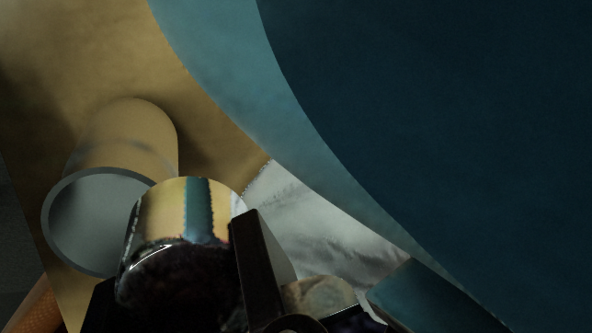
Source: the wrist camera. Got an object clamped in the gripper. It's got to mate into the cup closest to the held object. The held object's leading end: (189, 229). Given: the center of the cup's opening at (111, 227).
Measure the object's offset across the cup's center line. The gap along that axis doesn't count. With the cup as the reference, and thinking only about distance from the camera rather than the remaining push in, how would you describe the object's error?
Closer to the camera than the target
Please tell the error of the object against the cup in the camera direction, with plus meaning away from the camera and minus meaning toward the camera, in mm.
-30.9 mm
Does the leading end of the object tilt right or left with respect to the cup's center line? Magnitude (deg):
2° right
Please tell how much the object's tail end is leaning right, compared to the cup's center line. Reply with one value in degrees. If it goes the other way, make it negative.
-2
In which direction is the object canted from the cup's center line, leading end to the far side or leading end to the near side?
Far side
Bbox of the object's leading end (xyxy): [128, 175, 251, 276]
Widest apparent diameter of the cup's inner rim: 126 px
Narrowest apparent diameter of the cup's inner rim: 100 px
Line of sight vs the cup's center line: 39°
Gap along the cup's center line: 35.2 mm
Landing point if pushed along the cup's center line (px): (188, 170)
